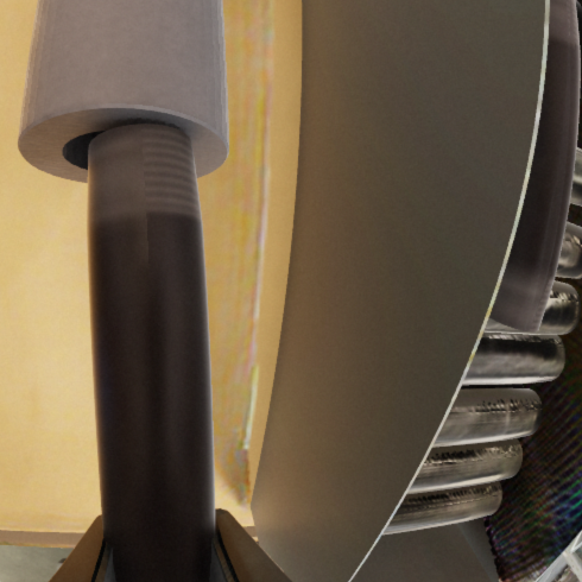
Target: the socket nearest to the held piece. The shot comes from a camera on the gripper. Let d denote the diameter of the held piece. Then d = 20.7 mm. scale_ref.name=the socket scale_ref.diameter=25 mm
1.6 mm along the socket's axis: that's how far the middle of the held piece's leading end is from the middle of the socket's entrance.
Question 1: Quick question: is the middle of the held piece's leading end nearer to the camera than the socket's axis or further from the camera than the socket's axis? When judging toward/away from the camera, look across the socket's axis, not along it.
nearer
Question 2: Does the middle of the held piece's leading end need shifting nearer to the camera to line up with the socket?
no
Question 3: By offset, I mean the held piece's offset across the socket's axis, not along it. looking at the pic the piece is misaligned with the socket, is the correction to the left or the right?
to the left
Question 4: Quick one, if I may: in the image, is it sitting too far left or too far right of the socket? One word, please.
right
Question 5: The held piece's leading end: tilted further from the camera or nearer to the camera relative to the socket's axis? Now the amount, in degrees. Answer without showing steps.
2° further
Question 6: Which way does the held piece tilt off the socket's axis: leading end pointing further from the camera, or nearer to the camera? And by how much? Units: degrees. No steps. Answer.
2° further
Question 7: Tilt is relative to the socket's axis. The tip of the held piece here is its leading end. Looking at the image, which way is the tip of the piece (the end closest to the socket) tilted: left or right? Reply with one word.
left
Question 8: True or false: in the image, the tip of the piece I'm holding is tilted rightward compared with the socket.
False
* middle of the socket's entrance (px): (123, 155)
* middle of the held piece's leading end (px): (140, 147)
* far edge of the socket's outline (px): (123, 175)
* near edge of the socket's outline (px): (122, 129)
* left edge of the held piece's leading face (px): (88, 149)
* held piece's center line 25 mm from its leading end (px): (147, 277)
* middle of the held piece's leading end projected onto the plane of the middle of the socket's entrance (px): (140, 139)
